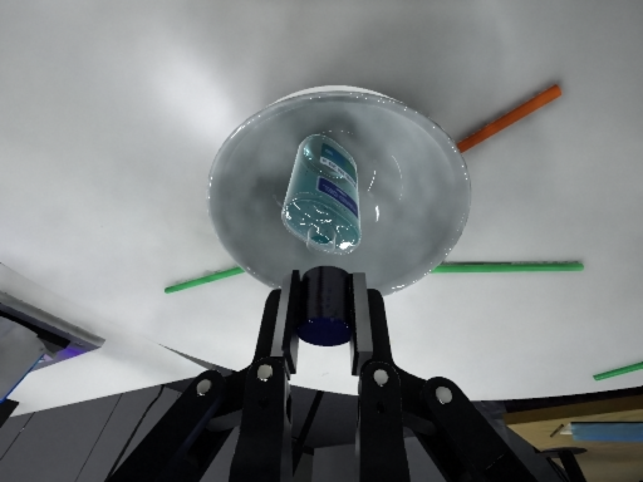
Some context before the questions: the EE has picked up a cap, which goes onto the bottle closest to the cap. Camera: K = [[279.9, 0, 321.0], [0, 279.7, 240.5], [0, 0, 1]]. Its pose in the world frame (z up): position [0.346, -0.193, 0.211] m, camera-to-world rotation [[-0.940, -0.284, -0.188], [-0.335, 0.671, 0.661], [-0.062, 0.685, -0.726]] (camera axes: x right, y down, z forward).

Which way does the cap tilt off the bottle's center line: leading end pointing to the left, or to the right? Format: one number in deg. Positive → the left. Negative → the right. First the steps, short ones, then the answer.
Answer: Leading end at [327, 281]
20 mm back along its center line: [325, 319]
If it were straight, that would be at [324, 318]
The difference has a component of 1.1 px to the right
At about 2.38 px/mm, that's 1.1 / 2.38 = 0.5 mm
Its back end leans asin(0.5 / 20) = 1° that way, so its leading end points to the left
Final answer: 1
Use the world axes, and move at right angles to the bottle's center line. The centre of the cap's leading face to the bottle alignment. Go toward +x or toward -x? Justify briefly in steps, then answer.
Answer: Move to the right ≈ -4.6 mm, along [-0.96, -0.29, 0.00]
Move further from the camera ≈ -0.2 mm, along [-0.29, 0.96, 0.00]
x: -4.6 × -0.96 + -0.2 × -0.29 = 4.5 mm
Final answer: +x
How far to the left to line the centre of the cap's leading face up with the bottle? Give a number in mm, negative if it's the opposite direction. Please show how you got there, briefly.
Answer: Leading end at [327, 281], bottle at [321, 234]
Gap along the axis ≈ 32.2 mm
Pushed straight on, it lands at [329, 235]
Its miss has a component of 8.3 px to the right
Scale that way ≈ 1.8 px/mm
Offset = 8.3 / 1.8 = 4.6 mm
Final answer: 4.6
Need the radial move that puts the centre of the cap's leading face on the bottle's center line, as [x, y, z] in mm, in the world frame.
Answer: [4.5, 1.1, 0.0]
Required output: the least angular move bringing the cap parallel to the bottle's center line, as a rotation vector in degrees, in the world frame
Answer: [2, 2, 0]
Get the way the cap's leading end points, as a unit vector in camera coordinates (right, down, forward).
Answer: [0.04, -0.72, 0.69]
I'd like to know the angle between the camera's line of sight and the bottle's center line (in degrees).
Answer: 42°
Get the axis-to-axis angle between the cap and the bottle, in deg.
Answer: 3°
